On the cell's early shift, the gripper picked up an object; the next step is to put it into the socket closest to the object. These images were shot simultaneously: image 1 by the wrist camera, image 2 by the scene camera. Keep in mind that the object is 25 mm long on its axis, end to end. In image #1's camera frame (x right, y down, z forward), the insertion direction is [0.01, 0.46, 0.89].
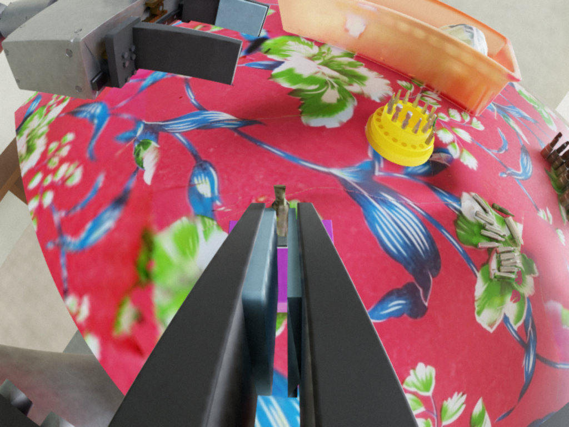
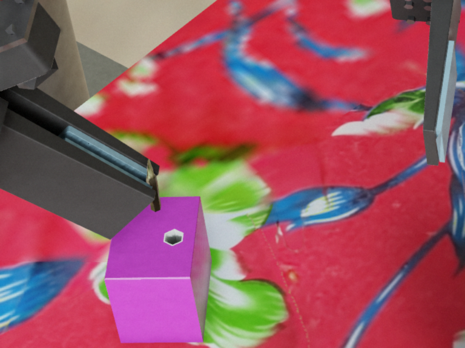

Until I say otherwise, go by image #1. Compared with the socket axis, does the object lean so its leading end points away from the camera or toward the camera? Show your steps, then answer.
If it were straight, the object would be seen about 24° from end-on
It's seen about 25° from end-on
Its tail end leans 25 - 24 = 1° away from the camera, so its leading end points toward the camera
Final answer: Toward

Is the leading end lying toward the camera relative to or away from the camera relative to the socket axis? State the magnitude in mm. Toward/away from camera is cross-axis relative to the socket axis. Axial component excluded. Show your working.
Image #1: leading end at [282, 231], socket at [282, 239]
Image #2: leading end at [156, 208], socket at [173, 237]
Let g be the gap along the axis, d the offset away from image #1's camera, and s the offset to the right in image #1
s ≈ 0.2 mm
In image #1 it looks 2.5 mm out along the axis: 0.37 g + 0.93 d = 2.5
In image #2 it looks 12.1 mm out along the axis: 0.67 g - 0.16 d - 0.72 s = 12.1
Solving: g = 17.3 mm, d = -4.2 mm
Final answer: 4.2 mm toward

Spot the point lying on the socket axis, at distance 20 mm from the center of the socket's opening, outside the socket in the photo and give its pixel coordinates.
[281, 215]

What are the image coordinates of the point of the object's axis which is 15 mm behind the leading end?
[280, 207]

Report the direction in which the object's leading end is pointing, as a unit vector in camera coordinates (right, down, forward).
[0.02, 0.49, 0.87]

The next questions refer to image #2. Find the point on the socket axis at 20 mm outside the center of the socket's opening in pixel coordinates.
[166, 202]

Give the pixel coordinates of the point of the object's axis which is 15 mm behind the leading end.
[151, 180]

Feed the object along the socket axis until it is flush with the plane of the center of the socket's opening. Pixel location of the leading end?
[162, 238]

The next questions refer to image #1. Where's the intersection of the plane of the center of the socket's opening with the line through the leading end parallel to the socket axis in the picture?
[282, 249]

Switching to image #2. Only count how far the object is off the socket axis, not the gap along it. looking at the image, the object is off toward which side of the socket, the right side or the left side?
the left side

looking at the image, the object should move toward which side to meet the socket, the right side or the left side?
the right side
